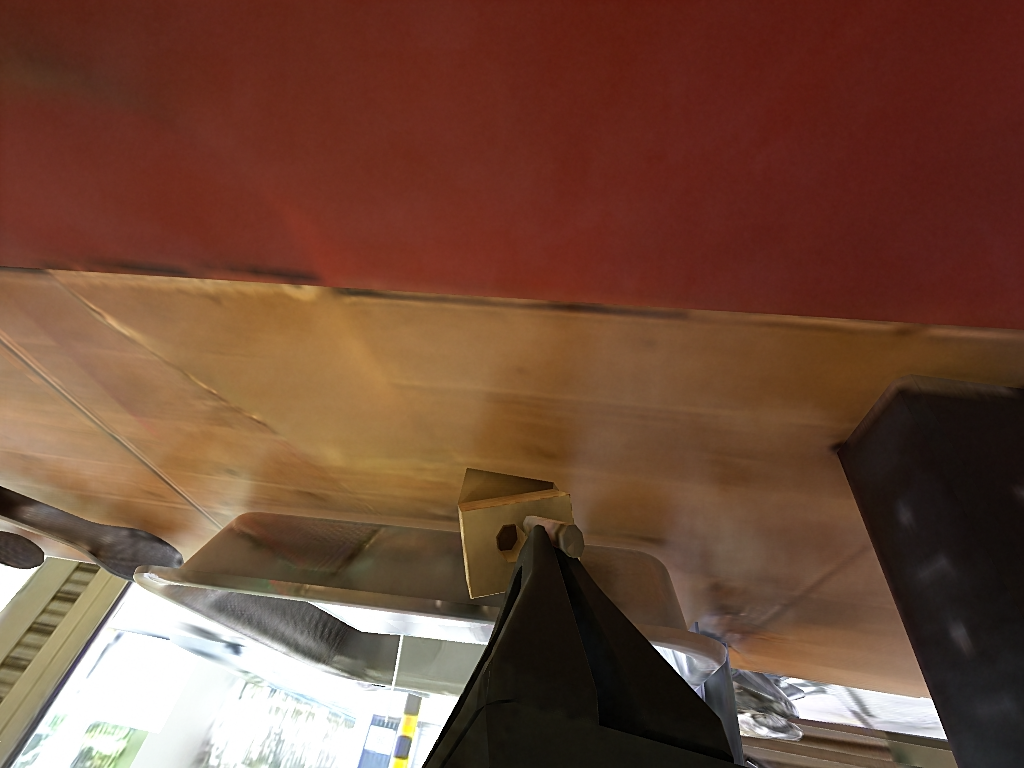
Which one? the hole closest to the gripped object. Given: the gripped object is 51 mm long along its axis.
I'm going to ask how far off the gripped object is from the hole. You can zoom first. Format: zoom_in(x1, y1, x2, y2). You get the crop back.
zoom_in(460, 480, 570, 590)
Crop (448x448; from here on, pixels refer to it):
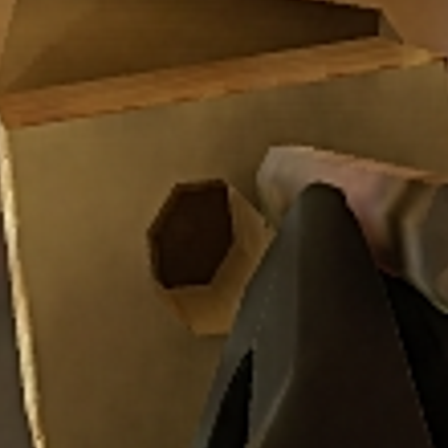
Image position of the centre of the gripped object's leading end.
[287, 192]
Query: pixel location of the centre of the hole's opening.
[210, 256]
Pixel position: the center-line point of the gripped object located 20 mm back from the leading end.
[346, 211]
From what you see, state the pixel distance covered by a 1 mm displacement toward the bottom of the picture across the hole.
10.5
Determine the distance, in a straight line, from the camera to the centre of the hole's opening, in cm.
19.4 cm
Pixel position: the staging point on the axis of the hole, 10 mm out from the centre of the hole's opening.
[227, 276]
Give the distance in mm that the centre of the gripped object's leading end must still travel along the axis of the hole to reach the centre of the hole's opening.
Unclear when looking along the axis: roughly 0 to 19 mm. A side view would help.
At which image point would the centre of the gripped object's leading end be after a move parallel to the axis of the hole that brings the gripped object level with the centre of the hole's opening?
[277, 184]
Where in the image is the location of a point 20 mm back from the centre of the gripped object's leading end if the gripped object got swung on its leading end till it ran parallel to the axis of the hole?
[332, 227]
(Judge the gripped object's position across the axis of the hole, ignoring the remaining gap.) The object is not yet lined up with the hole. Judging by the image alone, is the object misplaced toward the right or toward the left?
Toward the right
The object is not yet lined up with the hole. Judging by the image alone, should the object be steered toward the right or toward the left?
Toward the left
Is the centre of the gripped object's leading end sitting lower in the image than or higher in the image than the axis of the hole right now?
Higher
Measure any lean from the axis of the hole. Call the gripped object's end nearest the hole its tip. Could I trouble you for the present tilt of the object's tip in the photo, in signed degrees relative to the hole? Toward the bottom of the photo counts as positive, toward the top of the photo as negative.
+4°
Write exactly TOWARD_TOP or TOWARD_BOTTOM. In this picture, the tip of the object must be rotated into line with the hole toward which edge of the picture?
TOWARD_TOP
